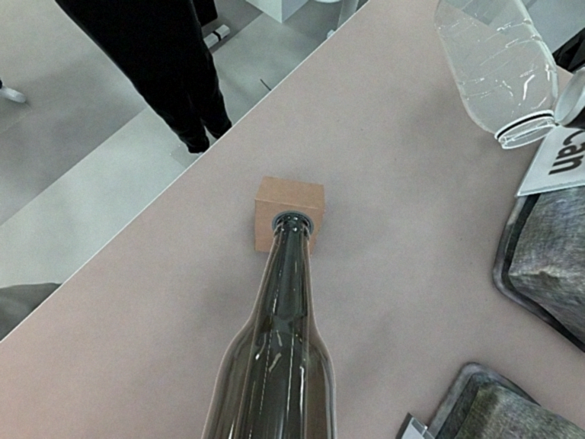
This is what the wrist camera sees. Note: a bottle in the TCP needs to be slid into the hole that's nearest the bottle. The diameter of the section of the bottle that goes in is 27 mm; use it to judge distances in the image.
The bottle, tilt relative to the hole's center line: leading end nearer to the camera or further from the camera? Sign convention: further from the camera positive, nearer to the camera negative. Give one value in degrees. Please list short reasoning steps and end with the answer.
If it were straight, the bottle would be seen about 43° from end-on
It's seen about 48° from end-on
Its rear end leans 48 - 43 = 5° further from the camera, so its leading end points nearer to the camera
So: -5

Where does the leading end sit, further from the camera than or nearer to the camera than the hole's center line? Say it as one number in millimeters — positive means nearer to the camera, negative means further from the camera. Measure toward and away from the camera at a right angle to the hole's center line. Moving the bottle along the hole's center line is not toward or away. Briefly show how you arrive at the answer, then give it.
Leading end at (292,224), hole at (292,227)
Gap along the axis ≈ 4.4 mm
Pushed straight in, it lands at (293,221)
Its miss has a component of 6.0 px nearer to the camera
Scale that way ≈ 0.91 px/mm
Offset = 6.0 / 0.91 = 6.6 mm
So: +6.6
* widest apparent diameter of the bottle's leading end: 33 px
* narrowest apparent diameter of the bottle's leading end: 22 px
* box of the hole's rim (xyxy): [274, 212, 310, 239]
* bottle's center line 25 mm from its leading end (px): (290,251)
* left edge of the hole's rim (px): (274,224)
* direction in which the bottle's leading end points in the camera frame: [0.08, -0.72, 0.69]
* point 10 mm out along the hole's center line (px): (291,235)
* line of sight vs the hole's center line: 43°
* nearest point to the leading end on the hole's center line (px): (292,230)
